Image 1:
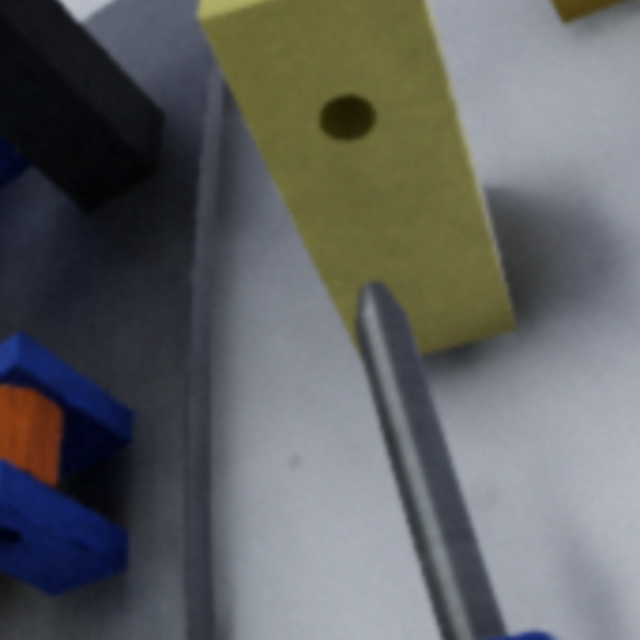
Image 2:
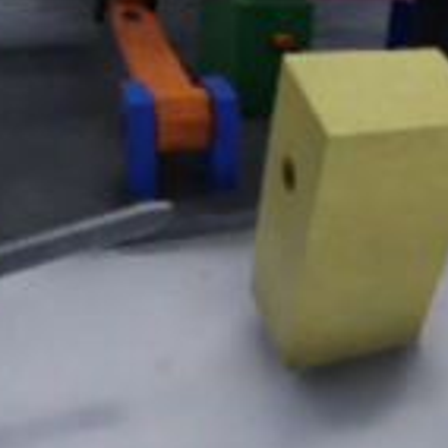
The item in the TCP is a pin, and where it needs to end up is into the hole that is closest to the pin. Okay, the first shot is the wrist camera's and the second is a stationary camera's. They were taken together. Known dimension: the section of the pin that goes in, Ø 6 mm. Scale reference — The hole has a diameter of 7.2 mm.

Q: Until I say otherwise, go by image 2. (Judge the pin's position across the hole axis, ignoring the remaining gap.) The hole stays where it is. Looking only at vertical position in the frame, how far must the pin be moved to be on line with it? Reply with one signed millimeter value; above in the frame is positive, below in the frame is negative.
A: +4.0 mm
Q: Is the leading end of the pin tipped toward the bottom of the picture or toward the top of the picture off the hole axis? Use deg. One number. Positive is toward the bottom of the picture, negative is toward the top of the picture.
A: -10
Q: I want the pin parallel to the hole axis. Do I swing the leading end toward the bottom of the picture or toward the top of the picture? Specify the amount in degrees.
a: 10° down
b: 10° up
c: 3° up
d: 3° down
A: a
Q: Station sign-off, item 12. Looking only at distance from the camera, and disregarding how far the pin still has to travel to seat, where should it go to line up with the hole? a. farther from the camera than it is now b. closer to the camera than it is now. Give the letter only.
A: b
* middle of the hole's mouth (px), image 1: [347, 118]
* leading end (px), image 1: [371, 287]
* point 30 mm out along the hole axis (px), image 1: [365, 296]
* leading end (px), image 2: [172, 208]
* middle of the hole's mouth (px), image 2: [288, 173]
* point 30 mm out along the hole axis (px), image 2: [139, 189]
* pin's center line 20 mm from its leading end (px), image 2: [75, 237]
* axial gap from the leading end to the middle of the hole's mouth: 23.3 mm
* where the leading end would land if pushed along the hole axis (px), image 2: [283, 194]
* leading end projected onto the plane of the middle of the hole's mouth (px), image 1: [356, 154]
